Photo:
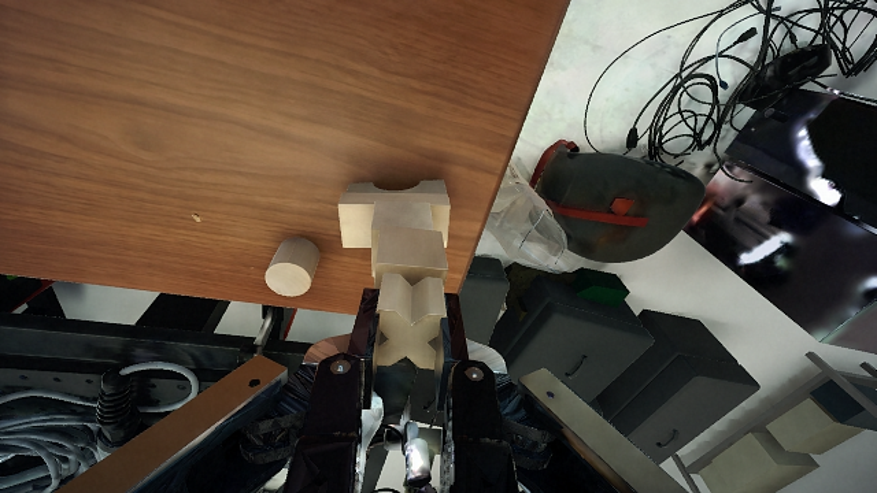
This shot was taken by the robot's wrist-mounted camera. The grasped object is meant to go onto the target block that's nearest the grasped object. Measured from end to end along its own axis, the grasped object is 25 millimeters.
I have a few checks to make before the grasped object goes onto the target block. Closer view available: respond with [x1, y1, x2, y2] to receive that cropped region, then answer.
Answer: [350, 240, 500, 390]
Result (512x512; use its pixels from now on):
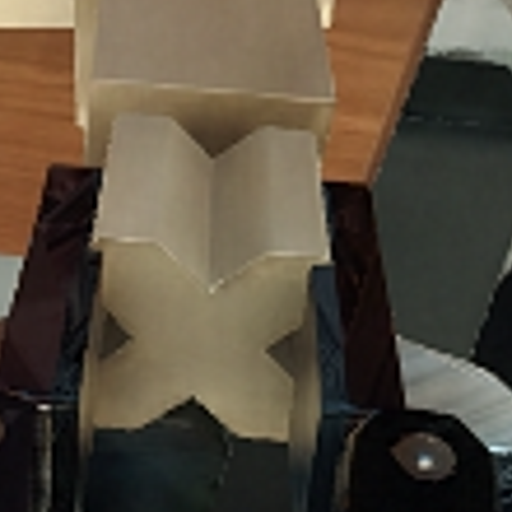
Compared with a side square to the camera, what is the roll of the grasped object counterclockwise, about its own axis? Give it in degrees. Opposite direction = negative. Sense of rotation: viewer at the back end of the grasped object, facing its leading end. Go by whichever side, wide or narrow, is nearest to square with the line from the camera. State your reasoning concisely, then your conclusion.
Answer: Across its leading end, its midline runs from (106,197) to (302,215)
Square to the camera, that would run from (106,203) to (303,209)
So it's rolled about 4° clockwise
Final answer: -4
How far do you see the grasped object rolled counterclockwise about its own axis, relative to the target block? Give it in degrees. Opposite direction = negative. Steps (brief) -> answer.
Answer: Across its leading end, its midline runs from (106,197) to (302,215)
Matched to the target block, that would run from (106,195) to (302,217)
So it's rolled about 1° counterclockwise
Final answer: 1
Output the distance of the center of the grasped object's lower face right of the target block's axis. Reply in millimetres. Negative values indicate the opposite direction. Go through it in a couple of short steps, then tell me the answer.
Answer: Leading end at (205,206), target block at (200,183)
Gap along the axis ≈ 4.2 mm
Pushed straight on, it lands at (205,183)
Its miss has a component of 4.2 px right
Scale that way ≈ 8.19 px/mm
Offset = 4.2 / 8.19 = 0.5 mm
Final answer: 0.5
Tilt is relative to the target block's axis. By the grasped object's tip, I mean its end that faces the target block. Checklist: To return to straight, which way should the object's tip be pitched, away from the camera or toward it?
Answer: The tip should be pitched 10° toward the camera.
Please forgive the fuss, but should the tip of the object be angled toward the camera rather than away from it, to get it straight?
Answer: Yes
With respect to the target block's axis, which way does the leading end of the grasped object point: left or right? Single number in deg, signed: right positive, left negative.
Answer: 2
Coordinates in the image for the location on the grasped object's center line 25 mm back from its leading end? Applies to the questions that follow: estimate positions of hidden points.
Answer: (199,345)
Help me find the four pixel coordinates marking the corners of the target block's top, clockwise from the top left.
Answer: (89,79), (339,101), (298,273), (71,259)
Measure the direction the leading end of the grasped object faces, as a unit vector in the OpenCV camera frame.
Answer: [-0.05, -0.42, 0.91]
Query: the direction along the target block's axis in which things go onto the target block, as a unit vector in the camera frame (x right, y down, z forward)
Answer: [-0.08, -0.57, 0.82]
